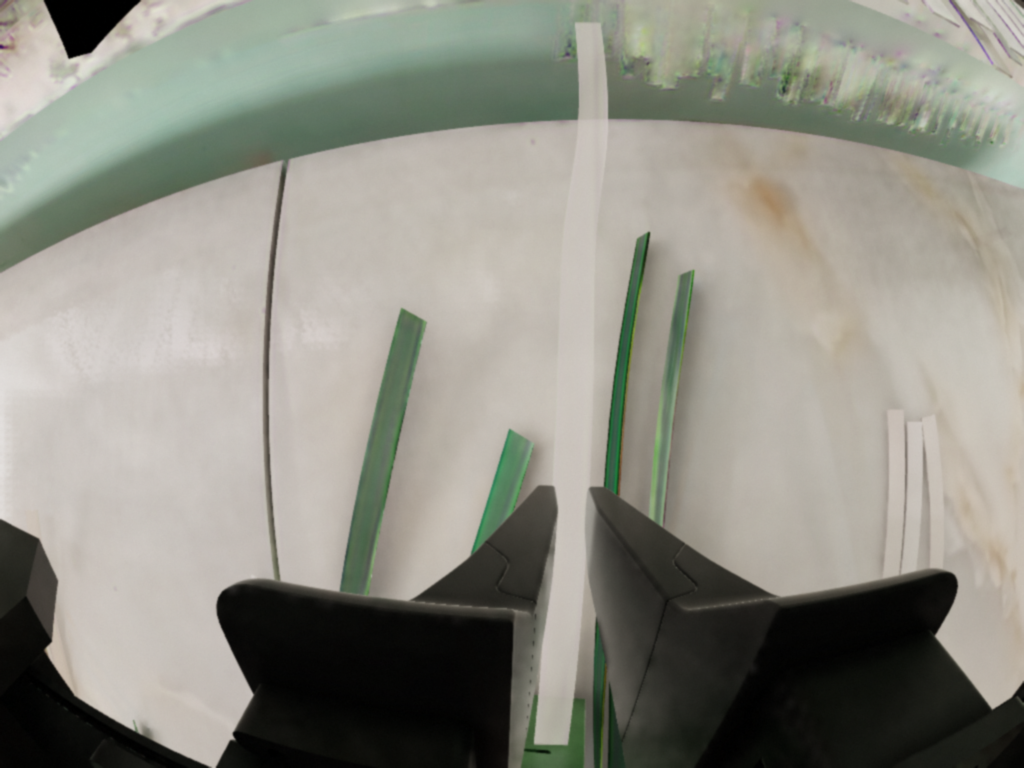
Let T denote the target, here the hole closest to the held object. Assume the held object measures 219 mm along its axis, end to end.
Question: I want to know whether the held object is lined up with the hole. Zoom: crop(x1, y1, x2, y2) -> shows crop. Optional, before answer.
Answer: crop(500, 628, 640, 768)
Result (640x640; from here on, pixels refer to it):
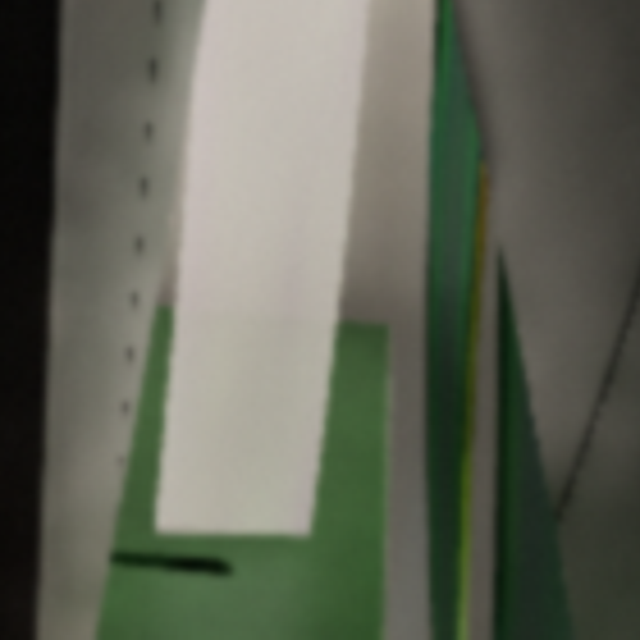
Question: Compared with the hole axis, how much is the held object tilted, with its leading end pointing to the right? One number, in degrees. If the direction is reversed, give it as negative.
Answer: -1
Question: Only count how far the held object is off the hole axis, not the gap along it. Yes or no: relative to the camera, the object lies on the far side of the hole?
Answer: Yes
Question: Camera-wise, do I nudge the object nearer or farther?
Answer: nearer
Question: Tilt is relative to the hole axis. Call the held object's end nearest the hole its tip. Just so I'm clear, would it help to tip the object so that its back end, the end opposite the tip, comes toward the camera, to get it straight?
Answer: No
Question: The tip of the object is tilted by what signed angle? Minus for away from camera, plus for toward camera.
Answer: -2°
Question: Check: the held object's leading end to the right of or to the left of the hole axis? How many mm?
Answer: 4.9 mm right
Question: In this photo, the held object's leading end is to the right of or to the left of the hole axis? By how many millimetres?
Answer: 4.9 mm right
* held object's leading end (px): [231, 533]
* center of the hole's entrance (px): [142, 559]
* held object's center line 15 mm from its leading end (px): [260, 329]
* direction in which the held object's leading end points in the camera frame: [-0.08, 0.99, -0.13]
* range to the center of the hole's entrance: 13.4 cm
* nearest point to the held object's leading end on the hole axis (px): [143, 548]
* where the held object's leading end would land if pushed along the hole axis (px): [230, 543]
